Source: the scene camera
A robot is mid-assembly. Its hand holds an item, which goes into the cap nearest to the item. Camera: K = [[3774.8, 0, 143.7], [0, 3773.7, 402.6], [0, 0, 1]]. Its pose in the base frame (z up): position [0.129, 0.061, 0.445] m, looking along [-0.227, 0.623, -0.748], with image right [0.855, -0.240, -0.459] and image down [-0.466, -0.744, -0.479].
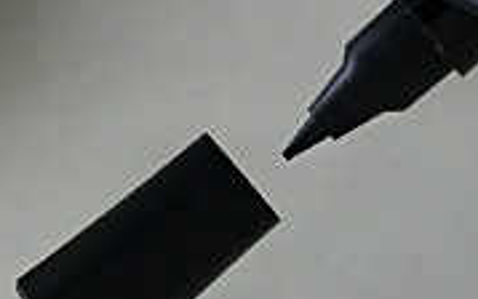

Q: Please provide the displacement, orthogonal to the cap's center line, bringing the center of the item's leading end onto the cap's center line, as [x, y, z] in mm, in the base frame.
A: [-0.2, 0.7, 1.4]
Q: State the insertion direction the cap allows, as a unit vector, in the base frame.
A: [-0.96, -0.27, 0.01]
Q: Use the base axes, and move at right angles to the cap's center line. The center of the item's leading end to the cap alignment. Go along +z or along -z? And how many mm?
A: +z, 1.4 mm
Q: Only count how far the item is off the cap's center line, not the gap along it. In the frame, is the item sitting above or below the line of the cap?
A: Below
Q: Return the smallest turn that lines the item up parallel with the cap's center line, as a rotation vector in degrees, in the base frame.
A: [0, 1, 0]
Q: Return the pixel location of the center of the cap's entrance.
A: (243, 176)
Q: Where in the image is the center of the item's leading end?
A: (284, 157)
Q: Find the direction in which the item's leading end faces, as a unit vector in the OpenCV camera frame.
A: [-0.75, 0.66, 0.06]
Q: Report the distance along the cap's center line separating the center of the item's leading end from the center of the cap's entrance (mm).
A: 5.4 mm
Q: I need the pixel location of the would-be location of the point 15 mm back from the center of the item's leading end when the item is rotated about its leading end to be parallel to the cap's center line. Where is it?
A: (376, 79)
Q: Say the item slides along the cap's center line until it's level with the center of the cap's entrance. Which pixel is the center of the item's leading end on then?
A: (251, 185)
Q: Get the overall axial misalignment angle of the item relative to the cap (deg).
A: 1 deg
